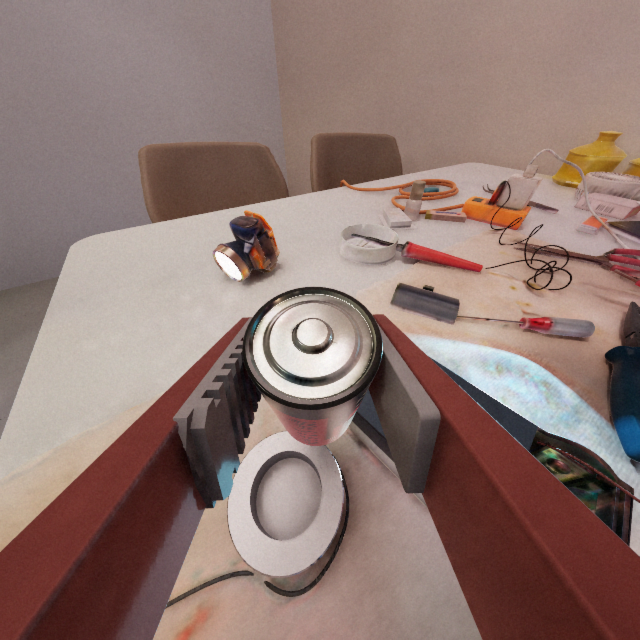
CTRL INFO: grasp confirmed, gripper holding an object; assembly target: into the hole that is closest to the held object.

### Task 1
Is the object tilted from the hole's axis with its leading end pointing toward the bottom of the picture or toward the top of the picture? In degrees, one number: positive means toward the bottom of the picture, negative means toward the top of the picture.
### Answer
-10
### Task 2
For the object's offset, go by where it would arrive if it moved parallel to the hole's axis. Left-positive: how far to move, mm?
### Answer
15.0 mm
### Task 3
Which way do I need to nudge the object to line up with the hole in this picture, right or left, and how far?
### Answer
Left, 15.0 mm
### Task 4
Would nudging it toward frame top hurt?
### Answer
Yes
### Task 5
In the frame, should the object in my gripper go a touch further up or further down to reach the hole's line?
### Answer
down
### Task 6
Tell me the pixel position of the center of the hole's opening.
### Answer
(286, 490)
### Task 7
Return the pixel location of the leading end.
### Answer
(316, 404)
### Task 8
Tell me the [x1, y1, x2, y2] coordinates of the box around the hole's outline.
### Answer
[250, 450, 321, 540]
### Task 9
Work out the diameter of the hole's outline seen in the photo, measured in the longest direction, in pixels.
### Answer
91 px
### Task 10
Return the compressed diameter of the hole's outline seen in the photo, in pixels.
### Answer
70 px
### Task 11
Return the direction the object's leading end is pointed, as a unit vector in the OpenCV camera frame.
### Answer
[0.00, 0.58, 0.81]
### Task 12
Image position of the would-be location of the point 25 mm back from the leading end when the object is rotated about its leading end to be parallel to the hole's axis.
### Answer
(315, 374)
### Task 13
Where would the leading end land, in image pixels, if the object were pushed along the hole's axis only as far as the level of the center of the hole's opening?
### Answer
(317, 435)
